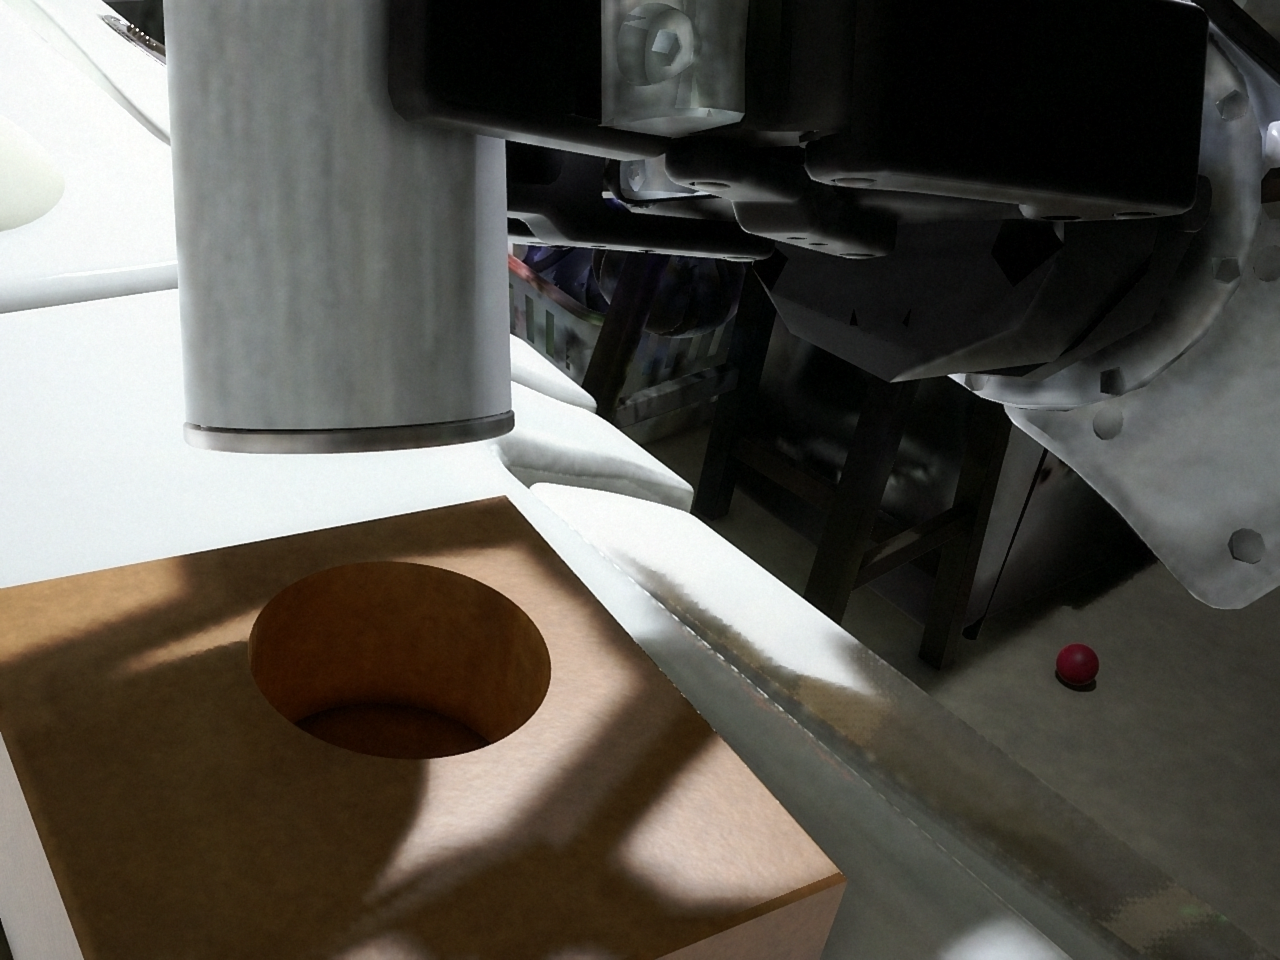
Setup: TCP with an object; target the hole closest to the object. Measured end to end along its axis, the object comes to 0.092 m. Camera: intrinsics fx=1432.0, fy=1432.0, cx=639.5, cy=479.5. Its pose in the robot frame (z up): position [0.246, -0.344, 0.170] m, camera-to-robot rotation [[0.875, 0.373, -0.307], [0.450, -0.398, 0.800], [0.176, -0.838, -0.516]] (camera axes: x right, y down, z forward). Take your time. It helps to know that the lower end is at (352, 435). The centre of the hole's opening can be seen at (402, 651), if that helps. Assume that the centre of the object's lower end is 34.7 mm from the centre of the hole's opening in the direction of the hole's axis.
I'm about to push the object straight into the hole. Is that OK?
No. Swing the object's tail end 8° to the right and 25° nearer to the camera, pivoting on its lower end. Shift the object 9 mm to the right and 1 mm further from the camera. Then guide it straight in.
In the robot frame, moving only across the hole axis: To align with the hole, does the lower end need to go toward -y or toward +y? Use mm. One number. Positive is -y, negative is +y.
-6
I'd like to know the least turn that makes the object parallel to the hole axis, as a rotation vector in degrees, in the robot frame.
[16, 21, 0]
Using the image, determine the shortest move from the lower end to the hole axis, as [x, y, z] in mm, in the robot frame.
[7.5, 5.6, 0.0]
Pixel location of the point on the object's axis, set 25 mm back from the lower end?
(342, 233)
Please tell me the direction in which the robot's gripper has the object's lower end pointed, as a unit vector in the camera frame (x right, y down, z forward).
[0.02, 0.99, 0.14]
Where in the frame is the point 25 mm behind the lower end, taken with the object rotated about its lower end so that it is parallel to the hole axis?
(368, 252)
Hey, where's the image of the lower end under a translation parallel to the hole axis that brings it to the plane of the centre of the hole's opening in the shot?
(334, 649)
